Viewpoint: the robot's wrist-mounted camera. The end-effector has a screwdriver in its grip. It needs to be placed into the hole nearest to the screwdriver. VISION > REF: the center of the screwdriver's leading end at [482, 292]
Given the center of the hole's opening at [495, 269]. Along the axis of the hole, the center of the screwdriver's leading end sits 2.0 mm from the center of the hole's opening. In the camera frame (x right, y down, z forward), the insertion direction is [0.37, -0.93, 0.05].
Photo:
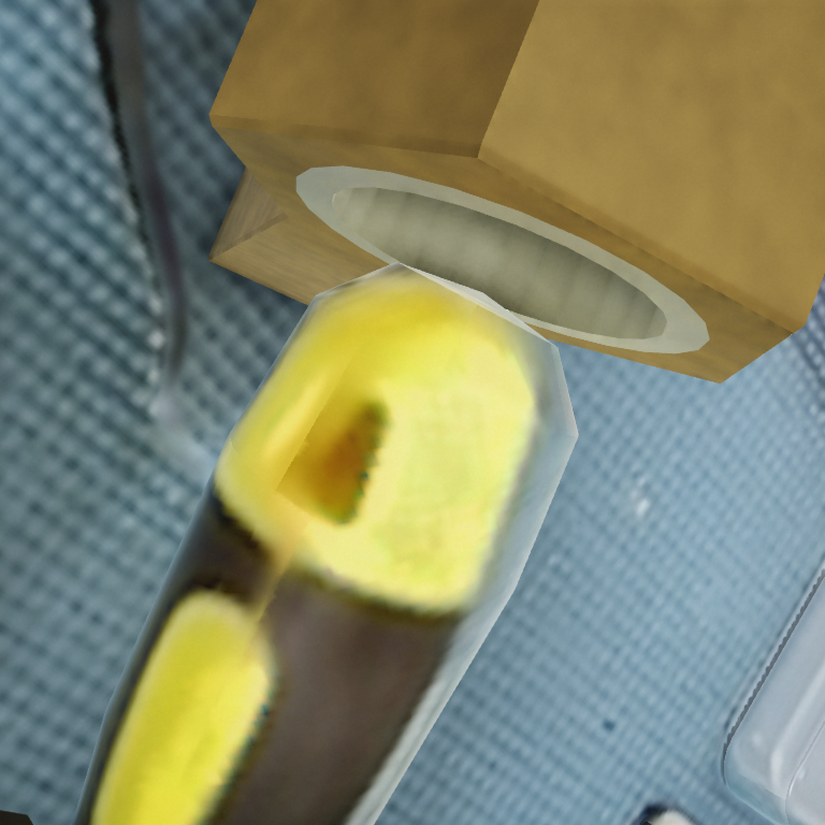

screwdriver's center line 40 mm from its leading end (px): [252, 736]
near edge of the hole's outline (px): [514, 223]
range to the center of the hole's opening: 7.3 cm
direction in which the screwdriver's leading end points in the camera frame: [0.45, -0.88, -0.15]
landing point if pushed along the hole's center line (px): [492, 267]
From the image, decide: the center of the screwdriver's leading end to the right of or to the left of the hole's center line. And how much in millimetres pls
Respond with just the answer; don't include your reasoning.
left, 0.2 mm
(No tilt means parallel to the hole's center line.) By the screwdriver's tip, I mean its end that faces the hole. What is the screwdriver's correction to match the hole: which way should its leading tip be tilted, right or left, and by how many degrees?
Left, 6 degrees
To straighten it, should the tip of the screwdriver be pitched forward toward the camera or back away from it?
The tip should be pitched back away from the camera.
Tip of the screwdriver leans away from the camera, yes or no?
No
